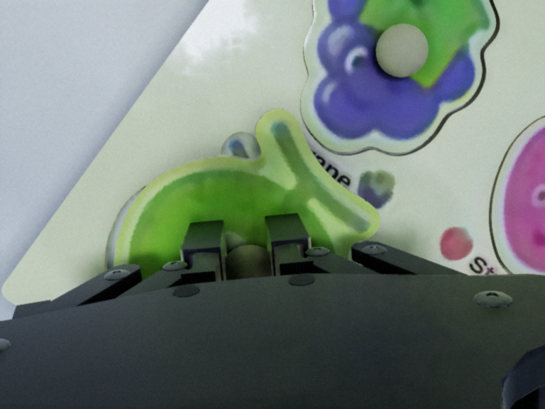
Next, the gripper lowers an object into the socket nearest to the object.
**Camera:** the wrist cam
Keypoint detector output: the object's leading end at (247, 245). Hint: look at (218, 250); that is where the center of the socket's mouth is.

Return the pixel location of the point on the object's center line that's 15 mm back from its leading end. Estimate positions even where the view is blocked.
(249, 264)
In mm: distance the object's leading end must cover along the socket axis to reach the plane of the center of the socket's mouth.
Hard to tell from nearly end-on: probably 17 to 35 mm. A side view would help.
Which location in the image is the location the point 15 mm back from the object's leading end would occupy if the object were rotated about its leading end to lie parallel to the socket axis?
(250, 262)
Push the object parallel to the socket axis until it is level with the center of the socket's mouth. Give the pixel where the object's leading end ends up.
(245, 222)
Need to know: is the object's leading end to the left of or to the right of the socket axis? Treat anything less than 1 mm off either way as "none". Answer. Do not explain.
right
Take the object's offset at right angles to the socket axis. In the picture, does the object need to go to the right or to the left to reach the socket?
It needs to go to the left.
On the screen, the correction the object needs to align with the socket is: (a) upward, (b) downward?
(b) downward
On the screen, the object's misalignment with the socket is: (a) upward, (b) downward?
(a) upward
